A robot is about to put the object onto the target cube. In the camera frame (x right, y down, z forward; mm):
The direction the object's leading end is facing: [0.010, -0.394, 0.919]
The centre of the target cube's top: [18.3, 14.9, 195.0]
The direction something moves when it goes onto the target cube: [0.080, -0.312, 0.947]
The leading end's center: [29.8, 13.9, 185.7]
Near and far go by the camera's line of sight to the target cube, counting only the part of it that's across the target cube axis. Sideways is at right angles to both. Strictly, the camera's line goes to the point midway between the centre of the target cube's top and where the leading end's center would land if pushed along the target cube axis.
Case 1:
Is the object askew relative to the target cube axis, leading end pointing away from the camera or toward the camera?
toward
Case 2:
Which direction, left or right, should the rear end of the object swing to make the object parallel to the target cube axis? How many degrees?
left, 3°
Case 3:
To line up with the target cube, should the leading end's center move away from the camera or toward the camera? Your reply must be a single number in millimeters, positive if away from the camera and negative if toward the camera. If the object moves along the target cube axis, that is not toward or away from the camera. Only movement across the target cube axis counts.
2.2
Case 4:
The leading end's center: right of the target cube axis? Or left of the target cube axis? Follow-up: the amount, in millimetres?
right, 12.5 mm
